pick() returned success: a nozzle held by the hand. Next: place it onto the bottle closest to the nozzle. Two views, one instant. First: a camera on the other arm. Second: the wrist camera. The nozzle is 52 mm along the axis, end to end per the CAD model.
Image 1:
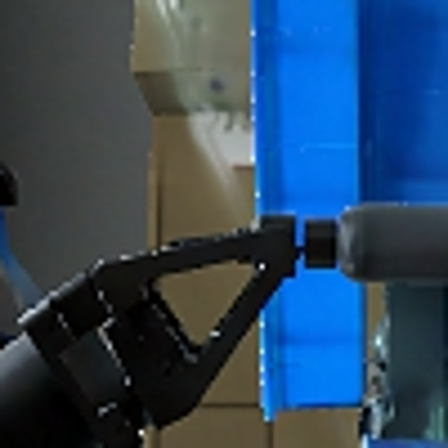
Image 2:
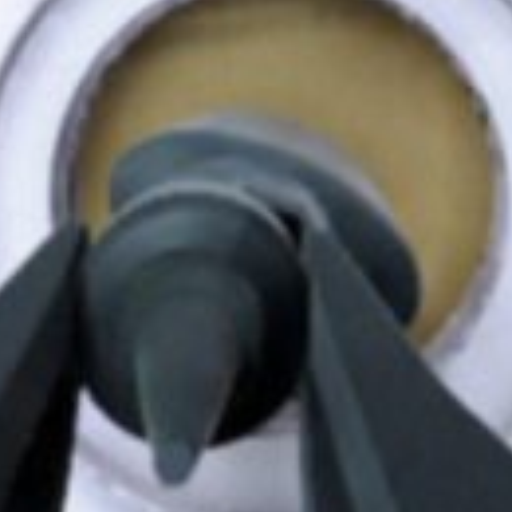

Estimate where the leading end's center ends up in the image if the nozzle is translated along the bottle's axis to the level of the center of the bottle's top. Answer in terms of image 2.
(198, 283)
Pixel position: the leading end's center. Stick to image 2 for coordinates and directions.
(194, 290)
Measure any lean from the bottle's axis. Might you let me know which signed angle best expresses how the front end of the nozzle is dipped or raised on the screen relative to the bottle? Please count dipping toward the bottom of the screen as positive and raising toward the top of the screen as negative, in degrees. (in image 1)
+1.8°
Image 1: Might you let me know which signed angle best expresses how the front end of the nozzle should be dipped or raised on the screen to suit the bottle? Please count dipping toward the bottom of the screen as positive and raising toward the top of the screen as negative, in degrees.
-1.8°
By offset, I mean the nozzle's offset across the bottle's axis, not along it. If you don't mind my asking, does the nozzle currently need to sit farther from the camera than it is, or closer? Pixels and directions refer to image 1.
closer
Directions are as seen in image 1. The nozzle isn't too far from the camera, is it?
Yes, it is.
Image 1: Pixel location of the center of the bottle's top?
(303, 242)
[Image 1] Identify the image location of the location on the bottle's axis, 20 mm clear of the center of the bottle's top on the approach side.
(253, 243)
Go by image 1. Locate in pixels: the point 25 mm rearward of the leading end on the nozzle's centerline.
(234, 244)
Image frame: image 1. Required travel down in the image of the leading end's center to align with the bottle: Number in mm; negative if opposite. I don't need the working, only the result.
-1.5
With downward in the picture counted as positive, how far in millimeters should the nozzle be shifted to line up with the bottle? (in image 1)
-1.5 mm
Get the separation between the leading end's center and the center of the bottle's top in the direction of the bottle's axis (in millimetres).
3.4
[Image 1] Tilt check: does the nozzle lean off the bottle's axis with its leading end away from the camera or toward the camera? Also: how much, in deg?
5.7 deg away
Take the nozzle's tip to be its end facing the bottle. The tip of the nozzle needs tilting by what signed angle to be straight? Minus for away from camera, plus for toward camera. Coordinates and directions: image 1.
+5.7°
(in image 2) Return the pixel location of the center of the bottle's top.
(252, 273)
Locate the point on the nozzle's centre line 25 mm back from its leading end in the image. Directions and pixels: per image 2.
(188, 347)
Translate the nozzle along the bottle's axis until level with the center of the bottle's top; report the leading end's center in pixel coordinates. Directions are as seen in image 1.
(304, 246)
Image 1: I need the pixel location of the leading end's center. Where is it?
(296, 246)
